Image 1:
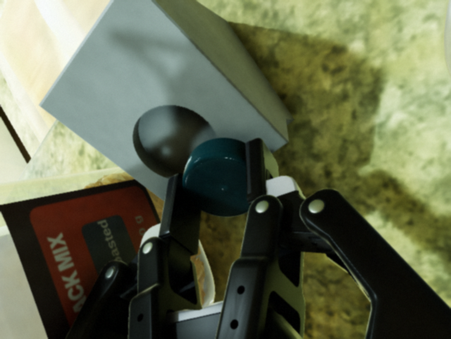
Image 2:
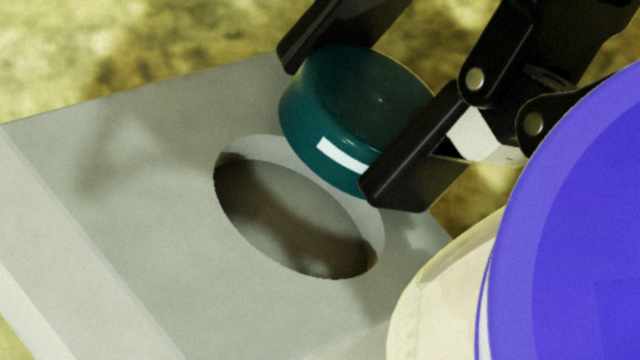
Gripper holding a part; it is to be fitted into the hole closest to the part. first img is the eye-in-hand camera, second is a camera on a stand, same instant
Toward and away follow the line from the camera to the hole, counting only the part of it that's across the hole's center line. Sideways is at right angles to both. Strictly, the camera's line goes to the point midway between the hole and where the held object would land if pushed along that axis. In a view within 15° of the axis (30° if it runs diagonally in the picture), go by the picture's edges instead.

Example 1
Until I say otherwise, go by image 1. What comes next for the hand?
Move the part 28 mm left and 4 mm closer to the camera. Then push it straight in.
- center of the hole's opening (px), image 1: [175, 145]
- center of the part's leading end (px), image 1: [225, 170]
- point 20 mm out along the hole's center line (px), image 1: [165, 168]
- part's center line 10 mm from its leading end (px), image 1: [223, 183]
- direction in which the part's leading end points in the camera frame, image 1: [0.09, -0.60, 0.79]
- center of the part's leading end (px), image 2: [351, 140]
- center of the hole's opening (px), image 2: [300, 205]
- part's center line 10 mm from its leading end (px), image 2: [371, 112]
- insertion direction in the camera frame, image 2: [-0.45, 0.66, 0.60]
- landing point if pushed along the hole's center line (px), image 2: [345, 148]
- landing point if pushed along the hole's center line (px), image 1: [226, 167]

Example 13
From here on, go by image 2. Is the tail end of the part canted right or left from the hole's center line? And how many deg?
right, 1°

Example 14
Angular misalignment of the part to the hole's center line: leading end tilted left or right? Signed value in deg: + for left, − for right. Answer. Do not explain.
1
